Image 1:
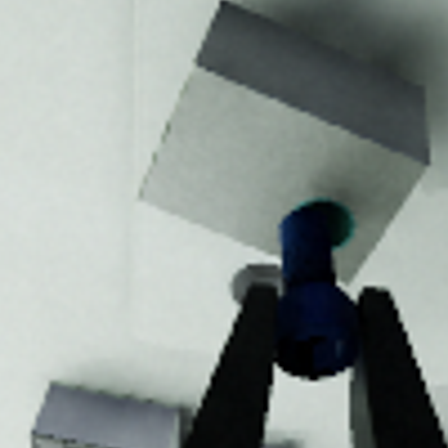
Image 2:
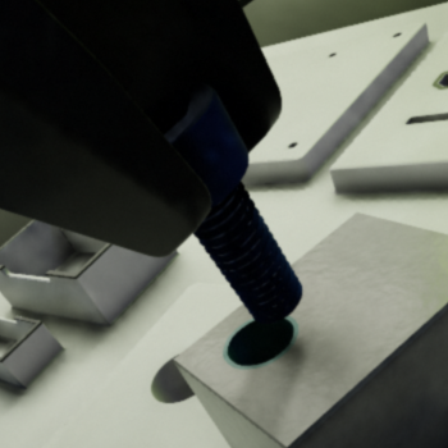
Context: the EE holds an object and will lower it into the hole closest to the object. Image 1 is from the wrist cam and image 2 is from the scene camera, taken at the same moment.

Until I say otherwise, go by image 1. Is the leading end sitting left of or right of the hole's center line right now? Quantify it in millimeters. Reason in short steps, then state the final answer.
Leading end at [303, 225], hole at [321, 225]
Gap along the axis ≈ 4.9 mm
Pushed straight in, it lands at [305, 207]
Its miss has a component of 17.7 px left
Scale that way ≈ 5.86 px/mm
Offset = 17.7 / 5.86 = 3.0 mm
So: 3.0 mm left
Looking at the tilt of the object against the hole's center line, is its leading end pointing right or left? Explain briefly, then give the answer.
Leading end at [303, 225]
20 mm back along its center line: [312, 311]
If it were straight, that would be at [292, 307]
The difference has a component of 20.4 px right
At about 6.82 px/mm, that's 20.4 / 6.82 = 3.0 mm
Its back end leans asin(3.0 / 20) = 9° that way, so its leading end points left
So: Left
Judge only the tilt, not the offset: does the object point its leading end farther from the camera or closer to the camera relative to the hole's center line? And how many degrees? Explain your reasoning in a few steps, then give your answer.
If it were straight, the object would be seen about 38° from end-on
It's seen about 40° from end-on
Its back end leans 40 - 38 = 2° farther from the camera, so its leading end points closer to the camera
So: 2 degrees closer
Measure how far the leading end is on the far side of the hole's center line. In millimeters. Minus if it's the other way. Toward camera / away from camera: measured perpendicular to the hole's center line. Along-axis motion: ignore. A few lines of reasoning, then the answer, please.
Image 1: leading end at [303, 225], hole at [321, 225]
Image 2: leading end at [277, 302], hole at [260, 340]
Let g be the gap along the axis, d the offset away from image 1's camera, and s the offset to the right in image 1
s ≈ -3.0 mm
In image 1 it looks 0.2 mm out along the axis: 0.61 g + 0.79 d + 0.01 s = 0.2
In image 2 it looks 4.6 mm across the axis (right is positive): -0.65 d - 0.76 s = 4.6
Solving: g = 5.0 mm, d = -3.6 mm
So: -3.6
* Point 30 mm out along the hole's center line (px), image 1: [308, 351]
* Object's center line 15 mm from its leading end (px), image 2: [224, 220]
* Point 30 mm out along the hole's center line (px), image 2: [162, 144]
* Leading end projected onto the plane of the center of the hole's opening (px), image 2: [289, 328]
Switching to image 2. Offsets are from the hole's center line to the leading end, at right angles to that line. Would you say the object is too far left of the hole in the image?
No
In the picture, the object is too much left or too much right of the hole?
Too much right
